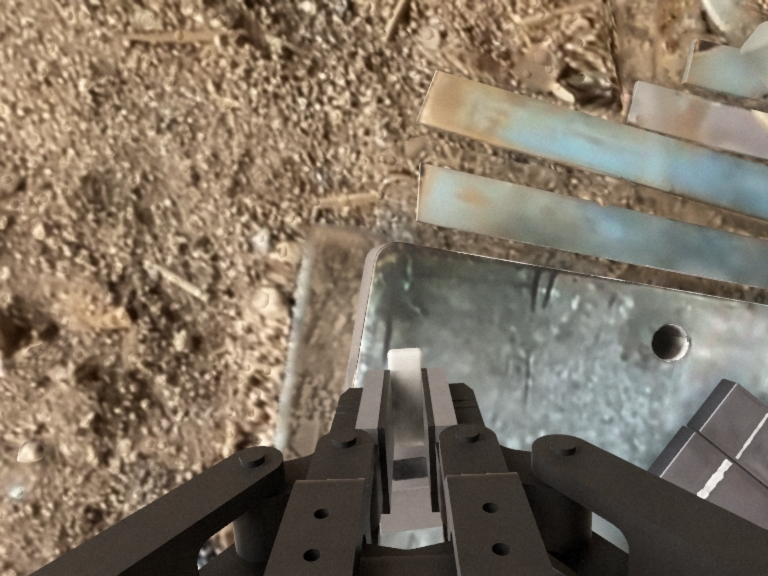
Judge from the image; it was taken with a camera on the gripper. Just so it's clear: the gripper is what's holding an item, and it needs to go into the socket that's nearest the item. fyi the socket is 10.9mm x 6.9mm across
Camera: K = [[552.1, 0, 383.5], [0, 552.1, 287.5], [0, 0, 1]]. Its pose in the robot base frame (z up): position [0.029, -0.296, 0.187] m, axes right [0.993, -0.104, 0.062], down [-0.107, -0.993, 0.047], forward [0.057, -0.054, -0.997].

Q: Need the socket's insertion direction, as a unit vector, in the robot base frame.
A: [0.00, -0.87, -0.49]
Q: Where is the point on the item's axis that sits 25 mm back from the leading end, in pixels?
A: (405, 360)
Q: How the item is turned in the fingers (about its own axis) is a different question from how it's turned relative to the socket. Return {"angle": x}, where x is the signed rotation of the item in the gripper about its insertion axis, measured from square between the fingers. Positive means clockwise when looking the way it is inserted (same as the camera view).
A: {"angle": -5}
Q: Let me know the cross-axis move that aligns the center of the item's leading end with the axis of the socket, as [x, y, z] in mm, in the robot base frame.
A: [-0.9, -1.2, 2.1]
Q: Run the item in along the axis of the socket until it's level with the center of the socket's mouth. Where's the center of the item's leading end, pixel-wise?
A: (411, 461)
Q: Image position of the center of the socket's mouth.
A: (409, 468)
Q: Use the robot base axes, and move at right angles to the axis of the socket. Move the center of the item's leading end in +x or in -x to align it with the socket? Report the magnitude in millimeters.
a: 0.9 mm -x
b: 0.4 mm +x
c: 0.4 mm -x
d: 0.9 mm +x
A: a
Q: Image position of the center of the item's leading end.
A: (410, 444)
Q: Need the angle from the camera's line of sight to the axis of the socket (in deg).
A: 39°
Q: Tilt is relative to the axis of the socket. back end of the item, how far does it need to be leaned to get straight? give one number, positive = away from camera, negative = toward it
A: -27°
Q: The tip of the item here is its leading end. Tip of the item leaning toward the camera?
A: Yes
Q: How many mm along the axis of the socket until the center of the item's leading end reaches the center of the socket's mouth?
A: 7.6 mm
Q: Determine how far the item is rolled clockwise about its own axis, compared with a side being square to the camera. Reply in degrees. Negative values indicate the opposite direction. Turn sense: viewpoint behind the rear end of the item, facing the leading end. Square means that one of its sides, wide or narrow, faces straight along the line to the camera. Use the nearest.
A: -4
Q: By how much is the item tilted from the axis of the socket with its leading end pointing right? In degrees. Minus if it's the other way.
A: 0
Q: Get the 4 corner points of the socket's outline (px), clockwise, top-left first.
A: (389, 461), (425, 457), (429, 475), (392, 480)
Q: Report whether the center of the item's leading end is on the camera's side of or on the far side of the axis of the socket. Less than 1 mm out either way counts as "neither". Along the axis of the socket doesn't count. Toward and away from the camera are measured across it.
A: far side
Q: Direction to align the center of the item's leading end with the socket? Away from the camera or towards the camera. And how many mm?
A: towards, 2.4 mm
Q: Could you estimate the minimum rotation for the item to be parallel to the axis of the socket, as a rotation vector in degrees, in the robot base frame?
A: [27, -1, 2]
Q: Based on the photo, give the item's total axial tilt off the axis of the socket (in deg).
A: 27°
